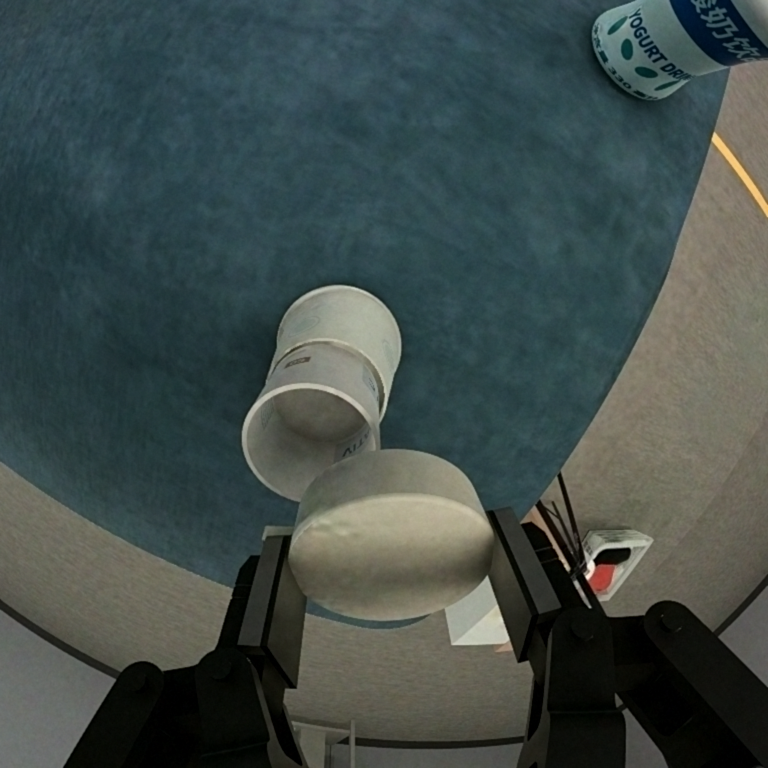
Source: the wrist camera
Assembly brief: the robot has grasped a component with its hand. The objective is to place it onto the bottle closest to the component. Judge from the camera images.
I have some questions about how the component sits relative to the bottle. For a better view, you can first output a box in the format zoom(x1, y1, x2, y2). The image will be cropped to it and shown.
zoom(140, 220, 570, 650)
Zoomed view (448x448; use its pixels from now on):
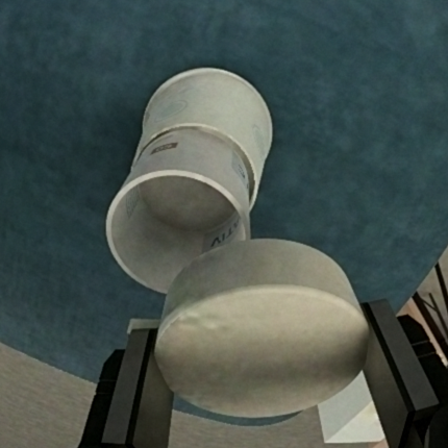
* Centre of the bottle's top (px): [176, 238]
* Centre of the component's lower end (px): [259, 313]
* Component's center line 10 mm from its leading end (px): [262, 340]
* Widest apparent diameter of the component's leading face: 187 px
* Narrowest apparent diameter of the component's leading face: 129 px
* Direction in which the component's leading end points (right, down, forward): [-0.06, -0.43, 0.90]
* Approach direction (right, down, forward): [-0.04, -0.37, 0.93]
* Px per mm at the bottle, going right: 3.0
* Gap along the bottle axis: 27 mm
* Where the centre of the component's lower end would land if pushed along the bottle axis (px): [255, 260]

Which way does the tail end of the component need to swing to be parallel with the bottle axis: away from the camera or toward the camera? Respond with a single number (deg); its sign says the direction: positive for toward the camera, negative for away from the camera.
3.7

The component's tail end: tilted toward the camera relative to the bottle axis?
No

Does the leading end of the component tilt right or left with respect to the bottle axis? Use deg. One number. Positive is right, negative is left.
-1.8

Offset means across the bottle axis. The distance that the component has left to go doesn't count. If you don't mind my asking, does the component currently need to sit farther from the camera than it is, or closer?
closer

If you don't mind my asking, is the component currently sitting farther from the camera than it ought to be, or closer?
farther
